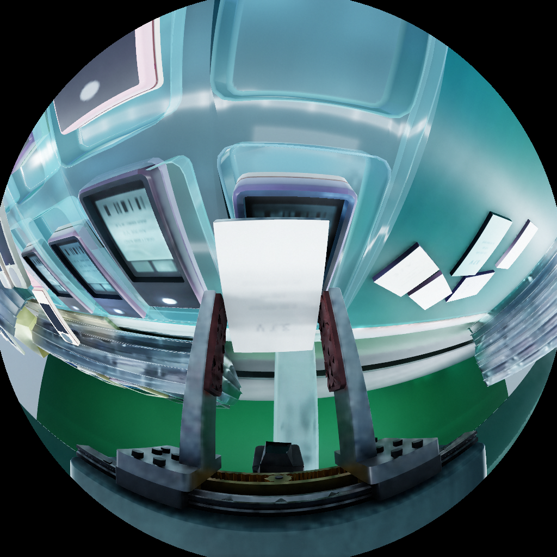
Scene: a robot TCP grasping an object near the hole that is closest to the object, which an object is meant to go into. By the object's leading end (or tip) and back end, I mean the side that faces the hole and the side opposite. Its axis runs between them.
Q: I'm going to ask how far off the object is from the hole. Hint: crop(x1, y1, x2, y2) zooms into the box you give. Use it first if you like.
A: crop(160, 130, 450, 420)
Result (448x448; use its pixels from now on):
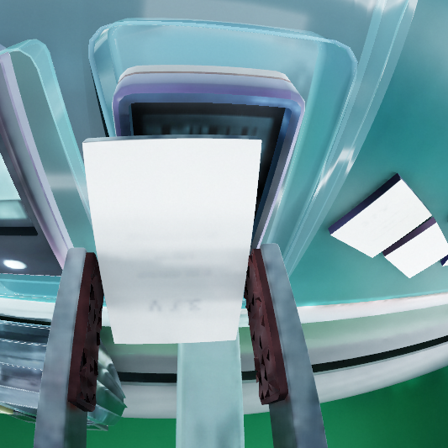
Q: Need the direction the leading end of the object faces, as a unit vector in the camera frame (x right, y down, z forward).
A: [-0.05, -0.48, 0.88]
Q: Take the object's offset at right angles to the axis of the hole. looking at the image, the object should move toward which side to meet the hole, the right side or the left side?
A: the right side
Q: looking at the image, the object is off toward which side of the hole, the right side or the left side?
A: the left side
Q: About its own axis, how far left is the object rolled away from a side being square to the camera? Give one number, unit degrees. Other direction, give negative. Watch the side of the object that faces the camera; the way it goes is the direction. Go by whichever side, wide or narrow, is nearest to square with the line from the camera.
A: -2
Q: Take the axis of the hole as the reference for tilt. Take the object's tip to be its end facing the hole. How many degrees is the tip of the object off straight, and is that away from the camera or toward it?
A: 23°, away from the camera
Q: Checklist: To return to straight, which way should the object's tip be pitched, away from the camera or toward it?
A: The tip should be pitched 23° toward the camera.
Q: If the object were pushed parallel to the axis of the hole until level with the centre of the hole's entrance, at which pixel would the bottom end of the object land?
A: (172, 198)
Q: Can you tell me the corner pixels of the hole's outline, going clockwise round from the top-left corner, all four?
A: (126, 102), (294, 107), (248, 254), (144, 256)
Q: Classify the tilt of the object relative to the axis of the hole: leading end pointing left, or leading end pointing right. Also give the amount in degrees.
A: Left, 3°
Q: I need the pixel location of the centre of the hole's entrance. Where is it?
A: (203, 196)
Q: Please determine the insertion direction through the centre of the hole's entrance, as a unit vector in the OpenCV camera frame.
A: [-0.03, -0.78, 0.62]
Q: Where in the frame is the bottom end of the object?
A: (173, 253)
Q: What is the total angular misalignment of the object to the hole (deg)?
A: 23°
